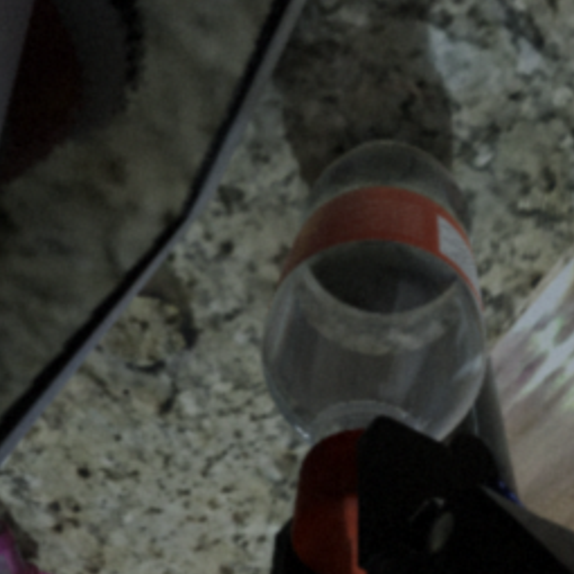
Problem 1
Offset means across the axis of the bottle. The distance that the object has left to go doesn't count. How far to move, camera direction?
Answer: 2.1 mm away from the camera.
